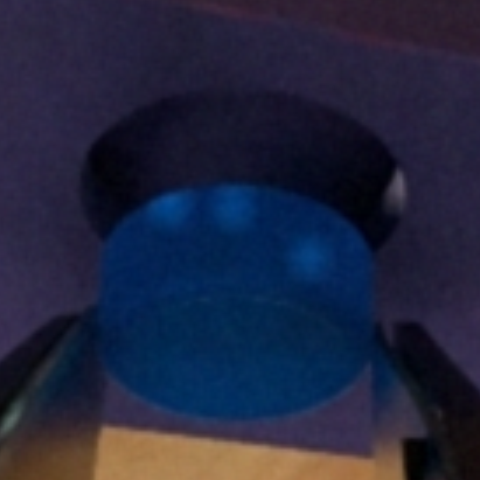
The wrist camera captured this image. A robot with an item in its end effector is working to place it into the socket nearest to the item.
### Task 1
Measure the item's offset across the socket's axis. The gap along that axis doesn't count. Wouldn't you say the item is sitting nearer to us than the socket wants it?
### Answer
No

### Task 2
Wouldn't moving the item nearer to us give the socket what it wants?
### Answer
Yes

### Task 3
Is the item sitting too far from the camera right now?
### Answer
Yes
